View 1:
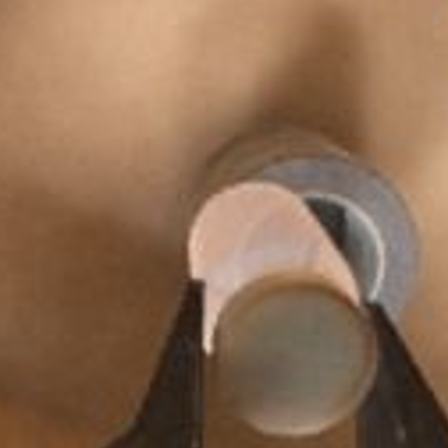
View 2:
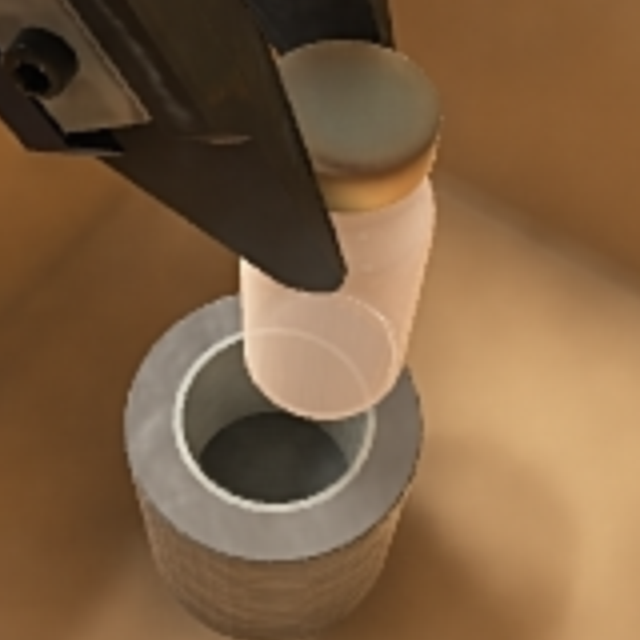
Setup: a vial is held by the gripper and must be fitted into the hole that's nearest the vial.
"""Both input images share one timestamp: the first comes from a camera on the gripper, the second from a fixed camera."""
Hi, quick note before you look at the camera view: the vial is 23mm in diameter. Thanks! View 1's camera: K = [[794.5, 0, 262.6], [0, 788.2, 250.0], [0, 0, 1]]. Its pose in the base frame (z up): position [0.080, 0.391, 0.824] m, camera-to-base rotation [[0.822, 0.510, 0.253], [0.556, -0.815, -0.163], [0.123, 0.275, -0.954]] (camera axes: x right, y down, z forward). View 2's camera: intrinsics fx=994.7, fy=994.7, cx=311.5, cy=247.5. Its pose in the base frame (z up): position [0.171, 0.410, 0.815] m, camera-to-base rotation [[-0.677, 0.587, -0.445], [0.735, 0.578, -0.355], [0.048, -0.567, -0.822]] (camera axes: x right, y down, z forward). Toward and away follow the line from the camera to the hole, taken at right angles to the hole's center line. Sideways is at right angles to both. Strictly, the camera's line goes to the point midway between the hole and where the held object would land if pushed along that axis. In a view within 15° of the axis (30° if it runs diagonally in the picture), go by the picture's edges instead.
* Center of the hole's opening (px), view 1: (309, 266)
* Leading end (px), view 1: (254, 242)
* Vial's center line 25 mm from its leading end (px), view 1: (270, 288)
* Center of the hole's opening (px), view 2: (274, 414)
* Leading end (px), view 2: (323, 351)
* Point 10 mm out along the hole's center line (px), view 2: (276, 382)
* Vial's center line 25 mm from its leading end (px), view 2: (333, 252)
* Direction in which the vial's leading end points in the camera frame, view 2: [-0.04, 0.58, 0.81]
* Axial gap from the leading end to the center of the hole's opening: 0.0013 m
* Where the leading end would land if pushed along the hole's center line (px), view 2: (322, 355)
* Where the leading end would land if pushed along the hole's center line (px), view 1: (253, 240)
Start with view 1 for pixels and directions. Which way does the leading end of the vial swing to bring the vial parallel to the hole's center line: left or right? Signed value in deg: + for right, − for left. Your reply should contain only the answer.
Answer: -1
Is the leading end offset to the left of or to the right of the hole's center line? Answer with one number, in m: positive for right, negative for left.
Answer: -0.0070
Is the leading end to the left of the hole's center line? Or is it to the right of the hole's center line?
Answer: Left
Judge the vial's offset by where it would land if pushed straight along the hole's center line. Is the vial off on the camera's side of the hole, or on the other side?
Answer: the camera's side
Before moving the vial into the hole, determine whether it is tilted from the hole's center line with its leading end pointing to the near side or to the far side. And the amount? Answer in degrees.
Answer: 0°
